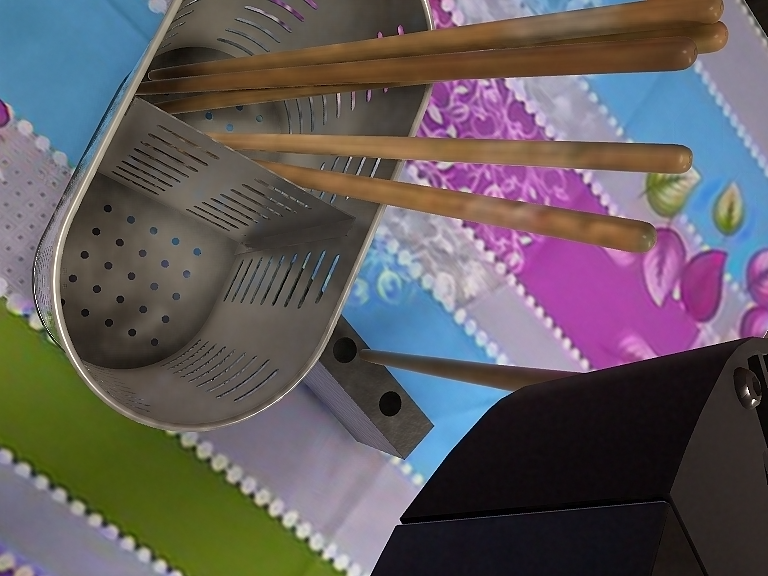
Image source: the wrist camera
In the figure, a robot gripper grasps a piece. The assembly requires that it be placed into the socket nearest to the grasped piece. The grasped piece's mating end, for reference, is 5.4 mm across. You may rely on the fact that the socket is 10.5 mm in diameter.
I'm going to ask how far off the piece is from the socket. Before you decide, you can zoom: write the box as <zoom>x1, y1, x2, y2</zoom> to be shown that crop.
<zoom>330, 300, 430, 400</zoom>
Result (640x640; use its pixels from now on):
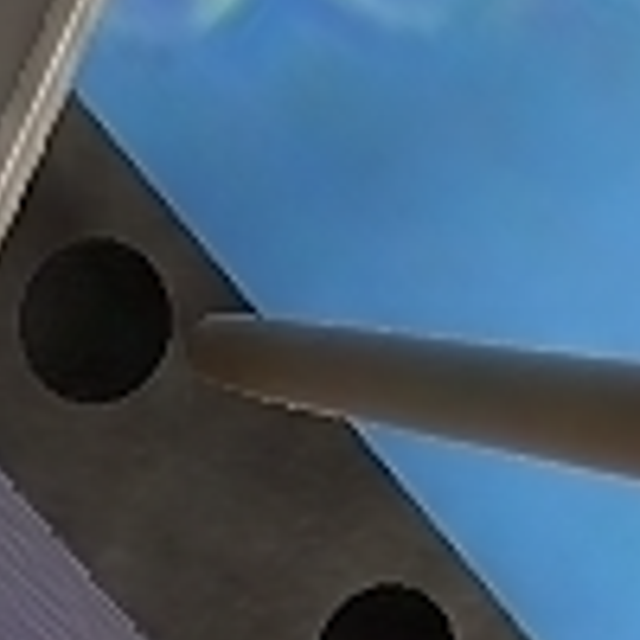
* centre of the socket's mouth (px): (95, 321)
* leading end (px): (207, 347)
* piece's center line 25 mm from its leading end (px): (328, 365)
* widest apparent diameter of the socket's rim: 168 px
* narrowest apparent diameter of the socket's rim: 152 px
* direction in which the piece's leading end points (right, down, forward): [-0.31, 0.04, 0.95]
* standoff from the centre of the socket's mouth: 2.5 mm
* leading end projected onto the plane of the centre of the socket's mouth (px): (191, 345)
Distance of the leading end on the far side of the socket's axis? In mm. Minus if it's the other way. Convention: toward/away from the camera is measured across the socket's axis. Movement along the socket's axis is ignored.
6.9
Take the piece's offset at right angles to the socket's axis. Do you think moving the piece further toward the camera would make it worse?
No
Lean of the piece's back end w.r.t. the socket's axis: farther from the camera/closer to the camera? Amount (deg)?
8.9° closer
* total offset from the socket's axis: 6.9 mm
